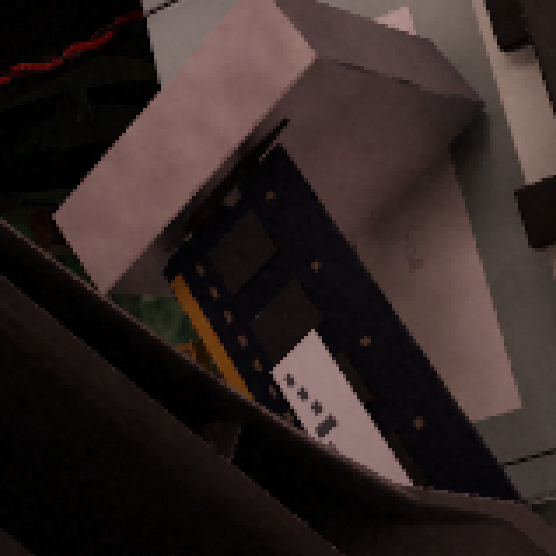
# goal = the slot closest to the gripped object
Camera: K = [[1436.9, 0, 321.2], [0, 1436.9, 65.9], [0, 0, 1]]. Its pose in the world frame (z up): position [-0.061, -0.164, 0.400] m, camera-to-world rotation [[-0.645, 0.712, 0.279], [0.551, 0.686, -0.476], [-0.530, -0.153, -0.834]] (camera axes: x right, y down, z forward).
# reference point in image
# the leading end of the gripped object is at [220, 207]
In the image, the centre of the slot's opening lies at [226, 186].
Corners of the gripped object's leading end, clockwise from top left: [276, 143], [282, 144], [165, 269], [160, 268]
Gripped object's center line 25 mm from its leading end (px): [295, 328]
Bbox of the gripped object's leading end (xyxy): [160, 143, 282, 269]
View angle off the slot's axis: 63°
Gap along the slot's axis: 1 mm
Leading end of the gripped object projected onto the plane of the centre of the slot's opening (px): [215, 201]
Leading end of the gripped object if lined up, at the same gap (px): [230, 192]

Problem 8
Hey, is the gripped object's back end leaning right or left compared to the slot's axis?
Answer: Left

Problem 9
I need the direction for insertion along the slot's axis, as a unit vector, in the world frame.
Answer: [0.00, -1.00, 0.00]

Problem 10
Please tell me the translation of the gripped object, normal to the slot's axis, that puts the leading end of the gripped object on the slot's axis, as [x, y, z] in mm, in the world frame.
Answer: [-3.5, 0.0, 0.7]

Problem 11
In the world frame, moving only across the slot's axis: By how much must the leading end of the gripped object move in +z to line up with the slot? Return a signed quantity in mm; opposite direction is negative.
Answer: 1

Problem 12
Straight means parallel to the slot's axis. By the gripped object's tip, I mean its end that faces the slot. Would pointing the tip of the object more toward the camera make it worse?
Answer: No
